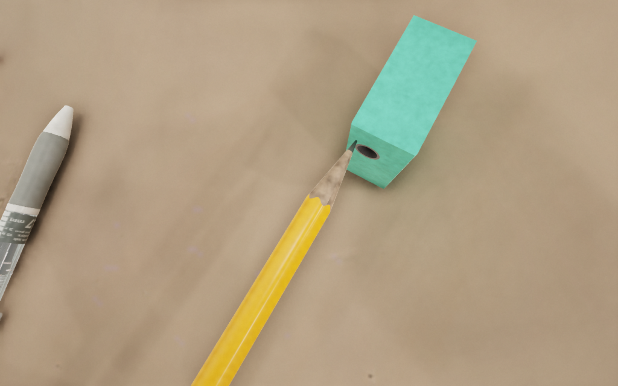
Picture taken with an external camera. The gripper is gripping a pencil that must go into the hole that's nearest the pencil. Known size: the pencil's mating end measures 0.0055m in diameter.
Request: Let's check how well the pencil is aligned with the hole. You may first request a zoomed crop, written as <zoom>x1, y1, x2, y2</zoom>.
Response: <zoom>230, 50, 410, 230</zoom>
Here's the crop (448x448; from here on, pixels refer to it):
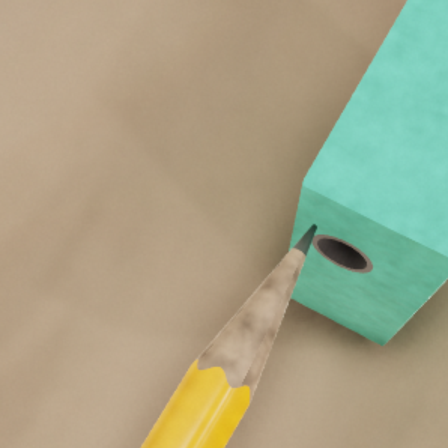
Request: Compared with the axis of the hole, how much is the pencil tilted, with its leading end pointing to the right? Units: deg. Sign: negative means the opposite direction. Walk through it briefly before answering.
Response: Leading end at (315, 225)
20 mm back along its center line: (221, 381)
If it were straight, that would be at (224, 385)
The difference has a component of 3.5 px to the left
At about 9.75 px/mm, that's 3.5 / 9.75 = 0.4 mm
Its back end leans asin(0.4 / 20) = 1° that way, so its leading end points to the right
So: 1
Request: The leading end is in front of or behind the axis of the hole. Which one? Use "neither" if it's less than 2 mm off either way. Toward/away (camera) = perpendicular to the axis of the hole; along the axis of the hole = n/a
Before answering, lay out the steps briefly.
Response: Leading end at (315, 225), hole at (341, 254)
Gap along the axis ≈ 0.8 mm
Pushed straight in, it lands at (319, 218)
Its miss has a component of 20.4 px toward the viewer
Scale that way ≈ 3.49 px/mm
Offset = 20.4 / 3.49 = 5.8 mm
So: in front
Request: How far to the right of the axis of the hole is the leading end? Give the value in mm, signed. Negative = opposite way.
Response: -4.1
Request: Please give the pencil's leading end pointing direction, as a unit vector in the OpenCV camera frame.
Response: [0.51, -0.84, 0.20]
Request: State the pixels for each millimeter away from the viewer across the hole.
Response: 3.3
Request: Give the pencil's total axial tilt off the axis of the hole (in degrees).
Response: 3 degrees
